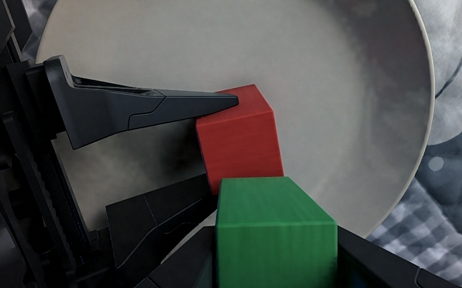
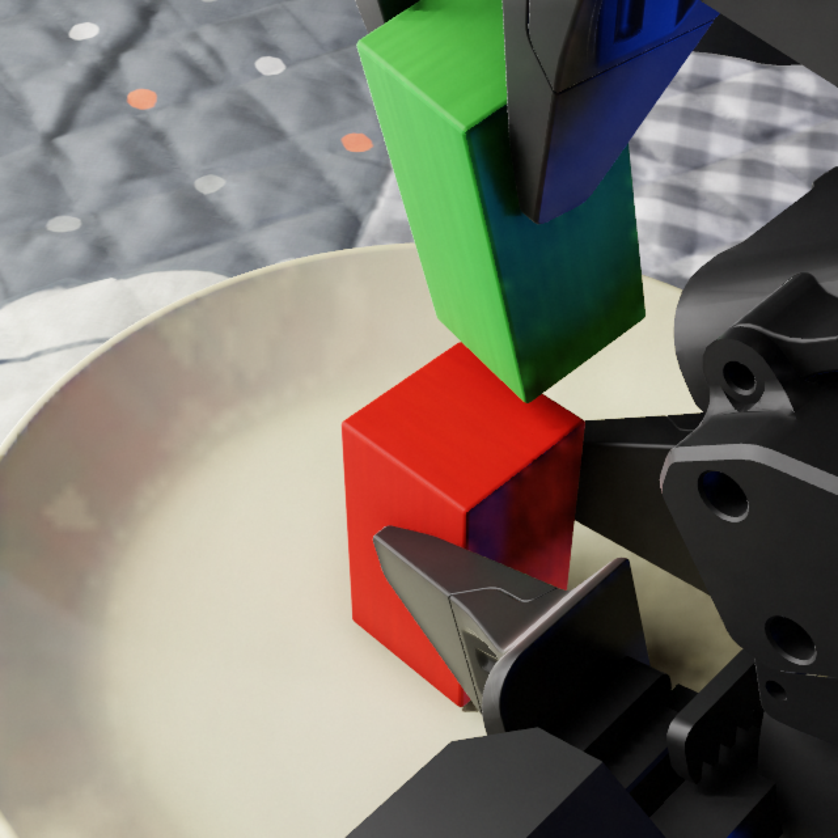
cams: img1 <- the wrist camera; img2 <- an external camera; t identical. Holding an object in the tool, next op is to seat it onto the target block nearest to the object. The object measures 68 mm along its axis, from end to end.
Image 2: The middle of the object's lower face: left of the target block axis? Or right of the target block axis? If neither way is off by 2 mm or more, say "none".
right
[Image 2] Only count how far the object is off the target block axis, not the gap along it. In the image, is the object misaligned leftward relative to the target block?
No
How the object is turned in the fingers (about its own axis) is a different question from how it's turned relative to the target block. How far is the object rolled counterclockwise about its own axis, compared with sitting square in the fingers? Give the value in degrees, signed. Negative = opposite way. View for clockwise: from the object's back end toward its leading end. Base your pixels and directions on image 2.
-1
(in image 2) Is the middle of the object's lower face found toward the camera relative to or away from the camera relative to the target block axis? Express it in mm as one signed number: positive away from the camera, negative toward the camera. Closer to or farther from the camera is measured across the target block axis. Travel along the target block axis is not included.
17.1
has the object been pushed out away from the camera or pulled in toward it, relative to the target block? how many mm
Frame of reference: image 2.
pushed out away from the camera, 17.1 mm
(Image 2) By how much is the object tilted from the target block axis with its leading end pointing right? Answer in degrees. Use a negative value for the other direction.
10
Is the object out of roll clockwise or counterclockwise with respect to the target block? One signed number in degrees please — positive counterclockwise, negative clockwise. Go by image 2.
-10
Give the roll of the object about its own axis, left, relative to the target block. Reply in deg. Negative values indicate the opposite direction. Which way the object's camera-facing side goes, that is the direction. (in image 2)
10
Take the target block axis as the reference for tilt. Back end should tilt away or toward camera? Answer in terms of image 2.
away
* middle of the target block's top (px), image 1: (241, 154)
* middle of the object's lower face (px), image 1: (255, 211)
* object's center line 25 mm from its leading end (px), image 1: (261, 229)
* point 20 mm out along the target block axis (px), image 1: (245, 174)
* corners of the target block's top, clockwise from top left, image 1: (194, 125), (273, 109), (285, 181), (211, 196)
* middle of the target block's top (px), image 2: (463, 419)
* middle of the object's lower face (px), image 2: (540, 318)
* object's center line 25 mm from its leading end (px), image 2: (522, 228)
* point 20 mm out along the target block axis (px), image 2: (467, 336)
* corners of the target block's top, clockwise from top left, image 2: (337, 419), (460, 336), (588, 419), (466, 514)
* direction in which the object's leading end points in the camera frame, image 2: [0.19, 0.55, 0.81]
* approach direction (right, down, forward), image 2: [-0.01, 0.71, 0.70]
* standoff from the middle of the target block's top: 10.7 mm
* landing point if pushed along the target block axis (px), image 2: (536, 361)
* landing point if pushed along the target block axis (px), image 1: (253, 199)
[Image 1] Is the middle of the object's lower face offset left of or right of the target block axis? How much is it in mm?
0.7 mm right
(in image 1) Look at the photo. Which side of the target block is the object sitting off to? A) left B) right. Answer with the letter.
B
